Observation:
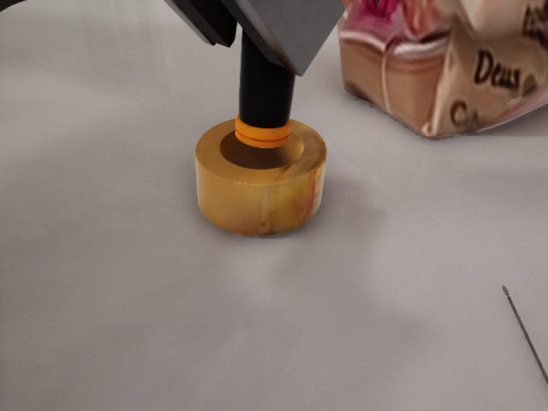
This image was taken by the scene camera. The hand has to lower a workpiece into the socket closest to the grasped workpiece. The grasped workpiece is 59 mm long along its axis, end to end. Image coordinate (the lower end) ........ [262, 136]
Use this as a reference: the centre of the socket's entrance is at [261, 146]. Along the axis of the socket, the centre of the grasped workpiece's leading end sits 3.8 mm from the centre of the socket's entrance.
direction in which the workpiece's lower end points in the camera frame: [-0.09, 0.83, 0.55]
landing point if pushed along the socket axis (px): [261, 146]
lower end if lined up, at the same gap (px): [261, 136]
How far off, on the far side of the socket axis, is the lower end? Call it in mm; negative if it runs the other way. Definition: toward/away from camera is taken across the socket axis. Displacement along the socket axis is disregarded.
-0.2
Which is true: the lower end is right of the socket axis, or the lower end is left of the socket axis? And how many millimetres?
right, 0.2 mm
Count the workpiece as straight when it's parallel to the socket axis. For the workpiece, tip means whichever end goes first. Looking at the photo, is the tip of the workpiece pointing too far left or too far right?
It's pointing too far left.
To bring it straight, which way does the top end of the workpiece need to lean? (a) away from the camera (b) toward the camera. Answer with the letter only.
b
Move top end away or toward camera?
toward
